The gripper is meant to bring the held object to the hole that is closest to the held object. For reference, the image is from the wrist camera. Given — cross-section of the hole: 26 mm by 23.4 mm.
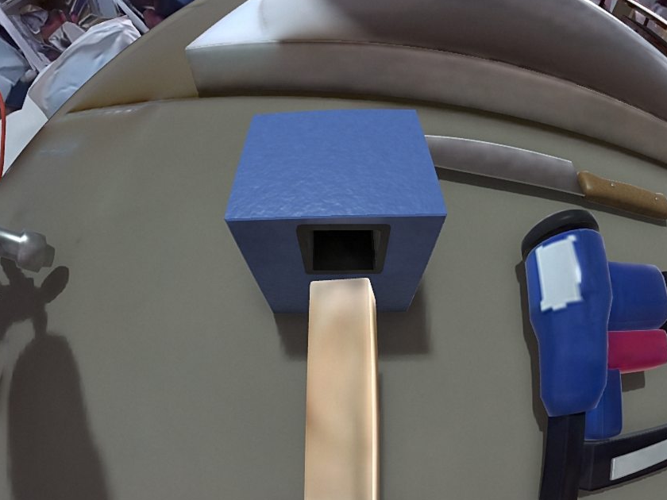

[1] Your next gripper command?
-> Swing the held object's rear end 5 degrees toward the viewer, pivoting on its leading end. Roll it 10 degrees clockwise, as seen from its rear end. Then guide it straight in.
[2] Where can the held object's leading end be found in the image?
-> [344, 289]
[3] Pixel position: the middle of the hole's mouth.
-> [343, 252]
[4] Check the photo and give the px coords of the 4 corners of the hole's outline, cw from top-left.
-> [305, 230], [381, 228], [375, 269], [312, 271]
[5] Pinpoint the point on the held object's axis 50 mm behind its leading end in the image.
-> [344, 453]
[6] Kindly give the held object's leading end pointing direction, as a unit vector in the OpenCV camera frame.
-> [0.02, -0.87, 0.49]
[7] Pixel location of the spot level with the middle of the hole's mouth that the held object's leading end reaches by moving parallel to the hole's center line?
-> [344, 250]
